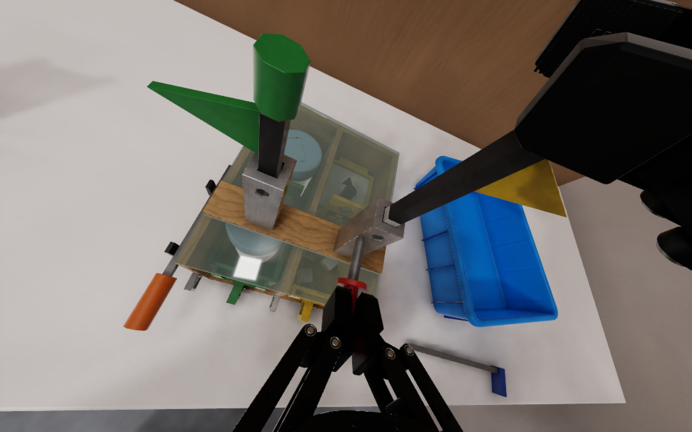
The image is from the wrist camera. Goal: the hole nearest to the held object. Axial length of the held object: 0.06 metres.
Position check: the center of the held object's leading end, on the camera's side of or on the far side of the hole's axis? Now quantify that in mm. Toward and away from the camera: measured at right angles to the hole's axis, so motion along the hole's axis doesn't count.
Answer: 2.1 mm to the camera's side

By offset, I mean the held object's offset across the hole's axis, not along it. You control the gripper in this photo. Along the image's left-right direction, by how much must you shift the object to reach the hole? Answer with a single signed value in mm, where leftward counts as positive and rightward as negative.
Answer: -9.8 mm

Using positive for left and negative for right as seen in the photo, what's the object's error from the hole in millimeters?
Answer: +9.8 mm

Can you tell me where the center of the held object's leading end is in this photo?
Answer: (361, 235)

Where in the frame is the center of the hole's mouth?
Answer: (377, 238)

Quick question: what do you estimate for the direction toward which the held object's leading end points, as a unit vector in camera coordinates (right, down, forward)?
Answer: [0.21, -0.89, 0.40]

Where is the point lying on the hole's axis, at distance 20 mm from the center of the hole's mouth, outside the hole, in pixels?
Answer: (372, 270)

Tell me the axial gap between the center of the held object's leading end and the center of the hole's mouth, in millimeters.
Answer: 1.4

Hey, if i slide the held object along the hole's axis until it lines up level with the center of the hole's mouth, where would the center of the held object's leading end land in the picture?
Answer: (361, 233)
